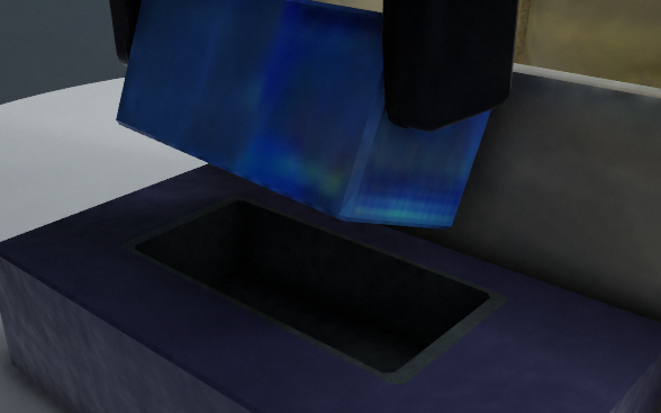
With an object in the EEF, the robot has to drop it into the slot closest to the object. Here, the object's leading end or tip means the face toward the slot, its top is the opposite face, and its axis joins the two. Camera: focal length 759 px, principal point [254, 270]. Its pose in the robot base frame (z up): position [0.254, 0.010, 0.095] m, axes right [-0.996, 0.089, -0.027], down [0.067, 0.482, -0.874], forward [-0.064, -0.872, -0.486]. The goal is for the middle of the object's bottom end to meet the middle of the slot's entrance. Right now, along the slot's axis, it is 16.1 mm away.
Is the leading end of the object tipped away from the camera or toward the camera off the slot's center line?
toward
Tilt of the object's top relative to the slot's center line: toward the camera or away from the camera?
away
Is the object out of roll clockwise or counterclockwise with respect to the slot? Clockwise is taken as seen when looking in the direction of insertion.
clockwise
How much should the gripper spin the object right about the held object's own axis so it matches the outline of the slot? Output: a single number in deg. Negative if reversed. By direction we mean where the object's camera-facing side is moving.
4
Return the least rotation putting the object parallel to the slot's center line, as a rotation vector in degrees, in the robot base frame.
[-12, 18, 0]
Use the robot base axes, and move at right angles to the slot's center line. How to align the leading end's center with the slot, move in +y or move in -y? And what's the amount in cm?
+y, 0.66 cm
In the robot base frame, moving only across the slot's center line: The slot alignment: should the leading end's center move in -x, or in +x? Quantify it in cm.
-x, 0.42 cm
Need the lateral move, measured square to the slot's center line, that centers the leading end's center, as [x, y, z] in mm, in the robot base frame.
[-4.2, 6.6, 0.0]
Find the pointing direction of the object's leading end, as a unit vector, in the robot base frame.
[0.30, 0.21, -0.93]
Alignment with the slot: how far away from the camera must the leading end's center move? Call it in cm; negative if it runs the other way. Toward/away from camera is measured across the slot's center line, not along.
-0.61
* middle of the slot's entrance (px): [299, 269]
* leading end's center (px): [270, 172]
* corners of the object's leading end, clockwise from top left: [111, 122], [224, 141], [454, 231], [342, 222]
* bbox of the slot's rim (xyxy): [129, 199, 495, 376]
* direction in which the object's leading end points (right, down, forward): [-0.26, 0.93, 0.25]
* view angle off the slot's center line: 61 degrees
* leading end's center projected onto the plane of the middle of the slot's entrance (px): [272, 253]
